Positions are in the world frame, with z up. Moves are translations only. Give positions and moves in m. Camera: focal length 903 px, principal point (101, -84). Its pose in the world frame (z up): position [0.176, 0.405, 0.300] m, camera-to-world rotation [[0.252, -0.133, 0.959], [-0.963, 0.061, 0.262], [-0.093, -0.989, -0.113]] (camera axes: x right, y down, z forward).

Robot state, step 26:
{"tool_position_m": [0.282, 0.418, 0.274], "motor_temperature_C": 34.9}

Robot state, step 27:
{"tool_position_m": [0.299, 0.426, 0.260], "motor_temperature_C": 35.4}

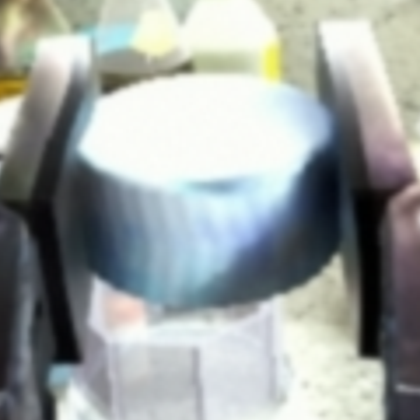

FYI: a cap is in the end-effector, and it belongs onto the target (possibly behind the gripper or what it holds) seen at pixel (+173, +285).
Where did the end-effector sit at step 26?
[0.282, 0.418, 0.274]

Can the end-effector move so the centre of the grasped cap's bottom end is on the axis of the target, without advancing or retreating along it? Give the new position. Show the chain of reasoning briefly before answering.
Now at [0.299, 0.426, 0.260]
Move by [-0.001, 0.005, 0.000]
x: 0.299 - 0.001 = 0.298
y: 0.426 + 0.005 = 0.431
z: 0.260 + 0.000 = 0.260
=> [0.298, 0.431, 0.260]

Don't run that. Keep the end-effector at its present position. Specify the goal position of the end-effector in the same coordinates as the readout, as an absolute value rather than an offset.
[0.299, 0.426, 0.260]
